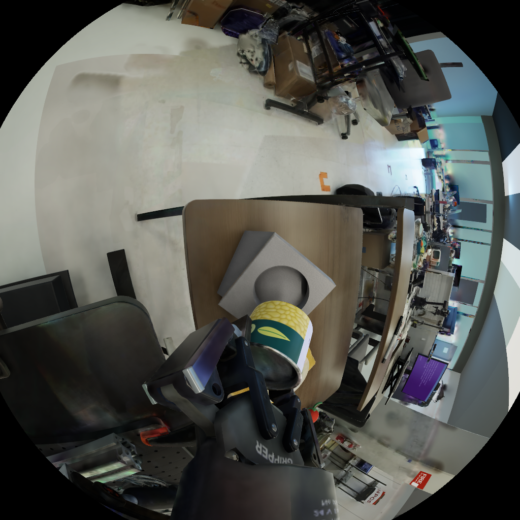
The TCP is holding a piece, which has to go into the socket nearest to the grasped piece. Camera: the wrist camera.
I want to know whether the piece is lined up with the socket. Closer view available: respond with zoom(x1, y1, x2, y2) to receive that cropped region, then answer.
zoom(210, 260, 370, 420)
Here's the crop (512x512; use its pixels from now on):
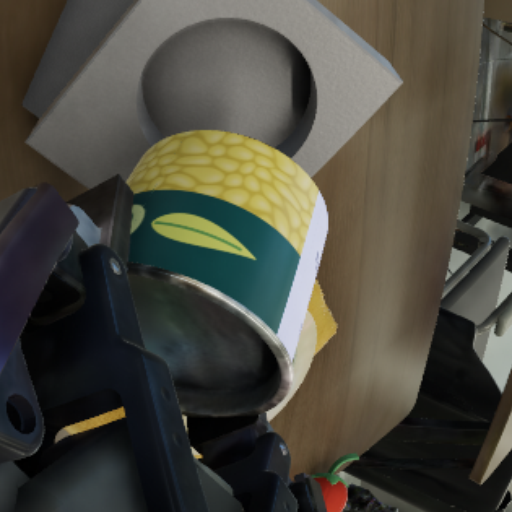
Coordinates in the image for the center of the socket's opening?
(226, 105)
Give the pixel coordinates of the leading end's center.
(227, 210)
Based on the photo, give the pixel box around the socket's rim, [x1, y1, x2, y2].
[136, 18, 317, 183]
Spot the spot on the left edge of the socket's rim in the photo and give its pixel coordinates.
(136, 106)
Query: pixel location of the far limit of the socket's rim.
(227, 183)
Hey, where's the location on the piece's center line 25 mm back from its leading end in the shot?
(202, 268)
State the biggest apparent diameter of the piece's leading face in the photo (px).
201
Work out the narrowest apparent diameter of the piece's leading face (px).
139
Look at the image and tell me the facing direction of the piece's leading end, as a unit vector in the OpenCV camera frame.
[0.36, -0.42, 0.83]
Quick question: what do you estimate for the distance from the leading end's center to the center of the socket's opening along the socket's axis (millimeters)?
37.2
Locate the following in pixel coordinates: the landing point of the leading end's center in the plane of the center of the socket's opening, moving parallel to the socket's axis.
(227, 154)
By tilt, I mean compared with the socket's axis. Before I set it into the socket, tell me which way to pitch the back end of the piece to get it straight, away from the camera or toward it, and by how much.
Toward the camera by 11°
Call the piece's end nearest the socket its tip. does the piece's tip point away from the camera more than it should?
no
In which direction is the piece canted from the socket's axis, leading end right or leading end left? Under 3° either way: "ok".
right
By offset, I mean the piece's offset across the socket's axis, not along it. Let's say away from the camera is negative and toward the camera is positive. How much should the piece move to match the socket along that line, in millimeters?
+19.6 mm
